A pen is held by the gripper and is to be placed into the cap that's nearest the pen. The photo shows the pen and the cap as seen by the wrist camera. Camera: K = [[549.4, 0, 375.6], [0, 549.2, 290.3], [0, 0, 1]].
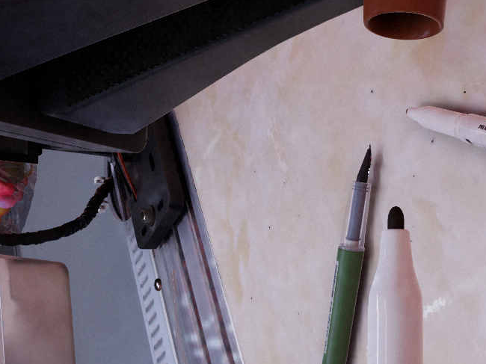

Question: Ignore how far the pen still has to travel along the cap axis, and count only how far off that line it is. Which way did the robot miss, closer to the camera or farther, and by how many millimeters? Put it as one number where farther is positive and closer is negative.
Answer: +5.3 mm
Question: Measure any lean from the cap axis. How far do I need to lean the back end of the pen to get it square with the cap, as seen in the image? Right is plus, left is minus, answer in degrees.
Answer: -3°
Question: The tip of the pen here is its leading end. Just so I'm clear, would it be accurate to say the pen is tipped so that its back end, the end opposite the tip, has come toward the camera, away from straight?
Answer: Yes
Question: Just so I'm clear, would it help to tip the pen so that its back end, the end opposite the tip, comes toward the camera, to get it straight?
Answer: No
